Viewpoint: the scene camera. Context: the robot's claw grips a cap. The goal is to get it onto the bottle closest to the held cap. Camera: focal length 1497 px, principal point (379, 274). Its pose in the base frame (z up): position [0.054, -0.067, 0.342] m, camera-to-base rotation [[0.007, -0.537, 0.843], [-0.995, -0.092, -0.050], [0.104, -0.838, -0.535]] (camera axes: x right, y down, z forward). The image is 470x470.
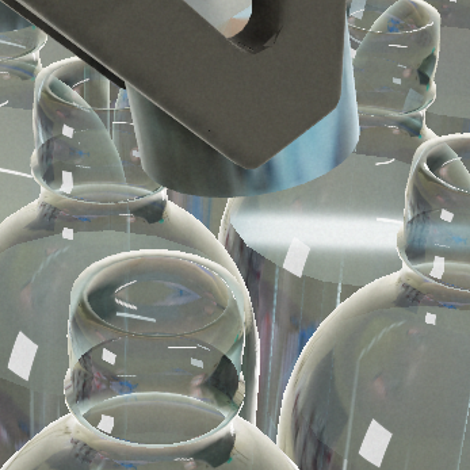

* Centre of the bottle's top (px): (157, 294)
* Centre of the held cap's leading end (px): (250, 142)
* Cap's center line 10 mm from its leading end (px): (238, 70)
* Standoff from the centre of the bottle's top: 30.3 mm
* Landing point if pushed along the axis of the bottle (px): (237, 337)
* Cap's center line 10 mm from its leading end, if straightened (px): (254, 70)
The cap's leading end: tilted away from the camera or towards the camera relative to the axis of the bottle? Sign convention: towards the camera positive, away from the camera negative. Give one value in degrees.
1
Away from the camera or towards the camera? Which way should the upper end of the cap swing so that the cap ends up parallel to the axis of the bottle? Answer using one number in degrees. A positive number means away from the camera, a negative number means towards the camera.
-1
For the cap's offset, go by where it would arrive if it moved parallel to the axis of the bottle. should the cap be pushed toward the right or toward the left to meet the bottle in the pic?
toward the left
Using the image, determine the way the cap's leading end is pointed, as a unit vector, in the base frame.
[0.00, -0.20, -0.98]
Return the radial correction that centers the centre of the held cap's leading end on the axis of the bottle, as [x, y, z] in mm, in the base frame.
[8.7, 12.1, 0.0]
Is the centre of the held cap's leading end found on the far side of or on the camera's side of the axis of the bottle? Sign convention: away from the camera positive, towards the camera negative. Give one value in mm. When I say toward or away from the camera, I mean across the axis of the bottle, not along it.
-9.7
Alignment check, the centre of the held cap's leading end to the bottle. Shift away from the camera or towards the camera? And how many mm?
9.7 mm away
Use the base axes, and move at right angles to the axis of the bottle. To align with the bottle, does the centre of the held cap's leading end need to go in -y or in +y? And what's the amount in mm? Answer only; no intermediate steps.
12.1 mm +y
